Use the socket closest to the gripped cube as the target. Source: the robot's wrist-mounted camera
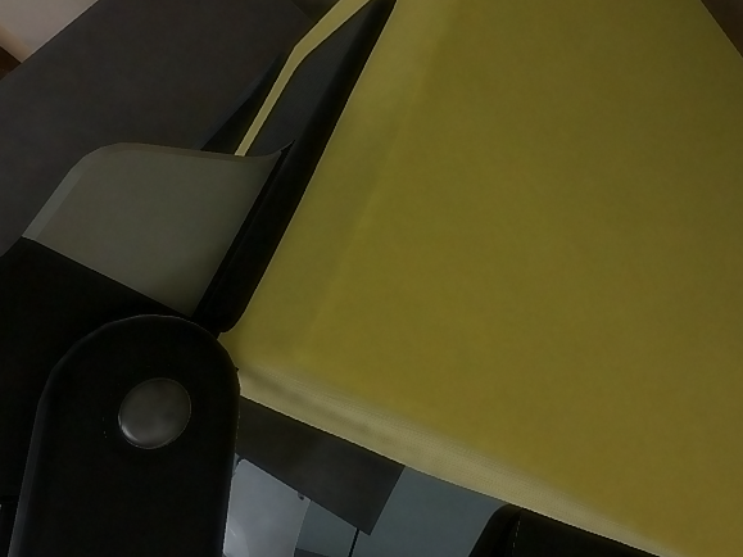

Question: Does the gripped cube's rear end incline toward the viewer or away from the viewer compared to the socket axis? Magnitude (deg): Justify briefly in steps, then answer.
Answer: Leading end at [355, 259]
50 mm back along its center line: [574, 211]
If it were straight, that would be at [547, 213]
The difference has a component of 28.4 px away from the viewer
At about 6.14 px/mm, that's 28.4 / 6.14 = 4.6 mm
Its rear end leans asin(4.6 / 50) = 5° that way, so its leading end points toward the viewer
Answer: away, 5 deg
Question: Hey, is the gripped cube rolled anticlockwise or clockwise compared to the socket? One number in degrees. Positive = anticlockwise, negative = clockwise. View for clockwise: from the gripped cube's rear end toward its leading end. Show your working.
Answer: Across its leading end, its midline runs from [289, 416] to [407, 136]
Matched to the socket, that would run from [265, 403] to [424, 151]
So it's rolled about 9° anticlockwise
Answer: +9
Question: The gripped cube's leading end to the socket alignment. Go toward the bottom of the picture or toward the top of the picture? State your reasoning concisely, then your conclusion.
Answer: Leading end at [355, 259], socket at [308, 236]
Gap along the axis ≈ 20.1 mm
Pushed straight in, it lands at [317, 269]
Its miss has a component of 34.4 px toward the bottom of the picture
Scale that way ≈ 4.44 px/mm
Offset = 34.4 / 4.44 = 7.7 mm
Answer: up
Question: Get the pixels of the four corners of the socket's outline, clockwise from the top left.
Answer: [281, 49], [462, 217], [336, 434], [84, 263]
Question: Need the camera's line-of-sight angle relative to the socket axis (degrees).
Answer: 22 deg
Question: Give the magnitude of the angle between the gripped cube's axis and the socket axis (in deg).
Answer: 5 deg
